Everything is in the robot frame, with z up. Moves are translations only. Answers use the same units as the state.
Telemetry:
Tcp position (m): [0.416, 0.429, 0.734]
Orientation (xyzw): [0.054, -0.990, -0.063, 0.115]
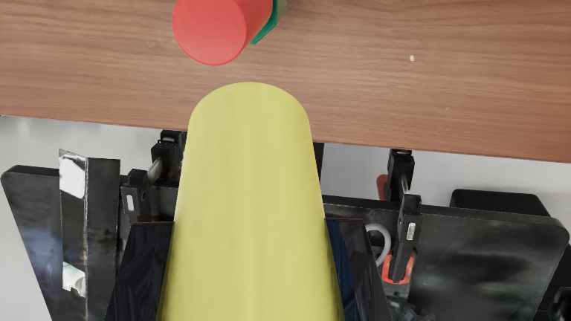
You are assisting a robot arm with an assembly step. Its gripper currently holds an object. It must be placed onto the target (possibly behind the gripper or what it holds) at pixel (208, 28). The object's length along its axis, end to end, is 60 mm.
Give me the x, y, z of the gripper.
[0.416, 0.429, 0.734]
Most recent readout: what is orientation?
[0.054, -0.990, -0.063, 0.115]
